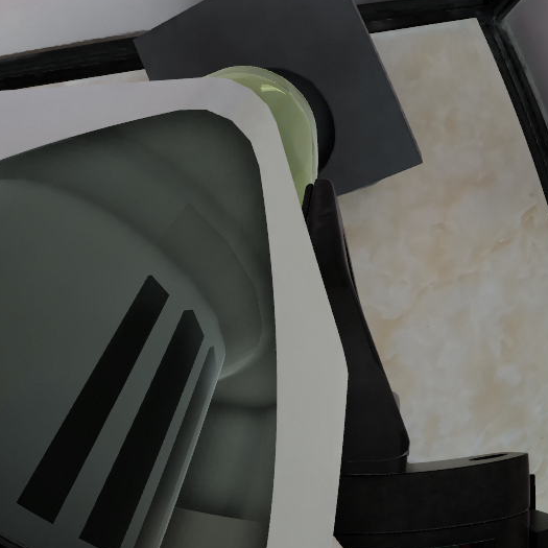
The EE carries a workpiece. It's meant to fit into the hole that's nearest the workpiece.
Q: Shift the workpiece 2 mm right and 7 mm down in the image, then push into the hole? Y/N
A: No. Tilt the workpiece's tail end 12° up in the image, pivoting on its leading end. Then make that move, and slide it straight in.

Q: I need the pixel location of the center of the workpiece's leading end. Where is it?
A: (250, 128)

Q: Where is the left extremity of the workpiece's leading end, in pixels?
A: (189, 124)

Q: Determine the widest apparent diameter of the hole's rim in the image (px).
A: 128 px

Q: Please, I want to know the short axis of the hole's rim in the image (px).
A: 119 px

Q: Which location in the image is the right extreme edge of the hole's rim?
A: (335, 134)

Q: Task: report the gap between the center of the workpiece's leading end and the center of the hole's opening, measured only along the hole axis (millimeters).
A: 27 mm

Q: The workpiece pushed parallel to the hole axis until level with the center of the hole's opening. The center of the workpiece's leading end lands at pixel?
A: (266, 116)
